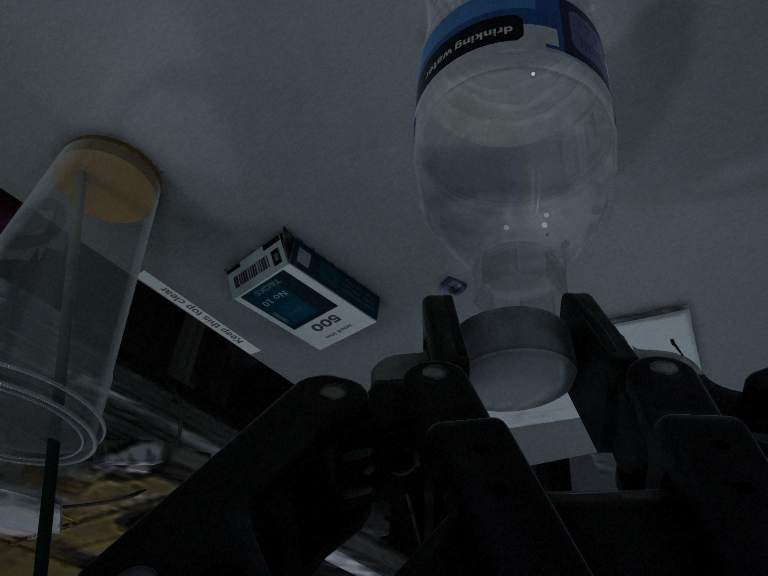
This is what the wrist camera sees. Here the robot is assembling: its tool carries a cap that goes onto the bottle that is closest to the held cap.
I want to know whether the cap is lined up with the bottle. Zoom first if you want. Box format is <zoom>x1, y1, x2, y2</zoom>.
<zoom>410, 220, 630, 440</zoom>
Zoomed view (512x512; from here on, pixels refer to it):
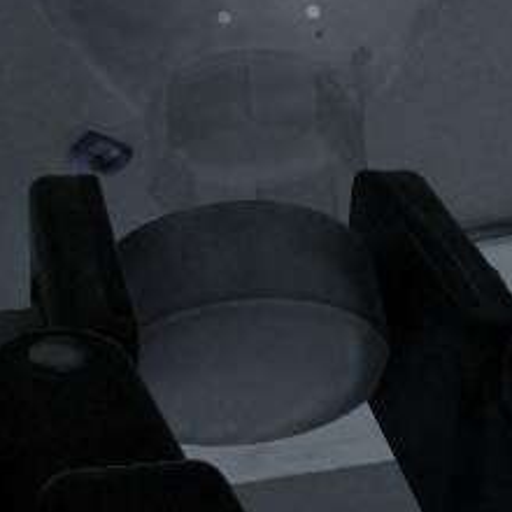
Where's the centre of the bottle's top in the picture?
[255, 182]
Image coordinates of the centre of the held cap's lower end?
[227, 279]
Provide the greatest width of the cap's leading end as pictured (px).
289
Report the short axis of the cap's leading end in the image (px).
156
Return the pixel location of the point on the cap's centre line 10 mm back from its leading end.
[240, 363]
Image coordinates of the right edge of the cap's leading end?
[372, 264]
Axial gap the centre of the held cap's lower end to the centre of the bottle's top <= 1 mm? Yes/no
no
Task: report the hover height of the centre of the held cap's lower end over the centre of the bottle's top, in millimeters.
15.6
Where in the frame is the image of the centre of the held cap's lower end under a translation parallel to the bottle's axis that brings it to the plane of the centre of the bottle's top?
[223, 161]
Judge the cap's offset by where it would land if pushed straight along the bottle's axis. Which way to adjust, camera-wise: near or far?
Far.
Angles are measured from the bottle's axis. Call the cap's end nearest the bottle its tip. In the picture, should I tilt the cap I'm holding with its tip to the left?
No
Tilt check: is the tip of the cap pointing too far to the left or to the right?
left
